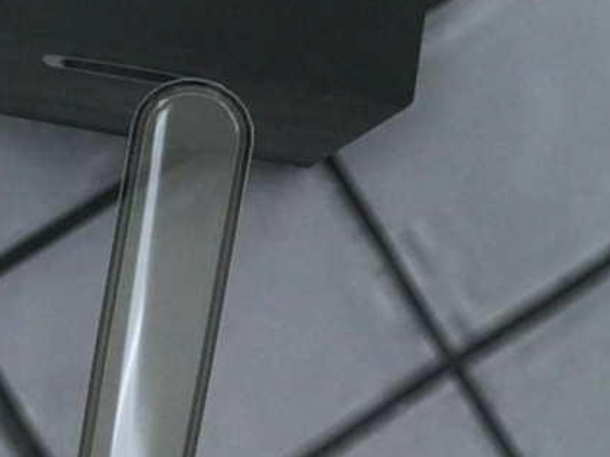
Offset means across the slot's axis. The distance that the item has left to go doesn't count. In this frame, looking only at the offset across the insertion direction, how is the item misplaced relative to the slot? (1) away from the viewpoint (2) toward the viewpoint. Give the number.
2

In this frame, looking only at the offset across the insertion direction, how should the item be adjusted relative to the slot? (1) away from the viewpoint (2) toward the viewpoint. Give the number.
1

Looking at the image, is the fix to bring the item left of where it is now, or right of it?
The fix is to bring it left.

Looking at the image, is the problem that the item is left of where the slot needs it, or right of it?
It's right of it.

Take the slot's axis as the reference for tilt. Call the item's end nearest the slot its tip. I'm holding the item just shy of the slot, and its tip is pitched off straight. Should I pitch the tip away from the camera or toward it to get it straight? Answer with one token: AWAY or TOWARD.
AWAY

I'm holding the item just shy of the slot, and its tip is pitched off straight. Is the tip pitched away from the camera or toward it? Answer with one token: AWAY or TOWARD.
TOWARD

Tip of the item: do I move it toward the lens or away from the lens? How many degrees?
Away from the lens, 11°
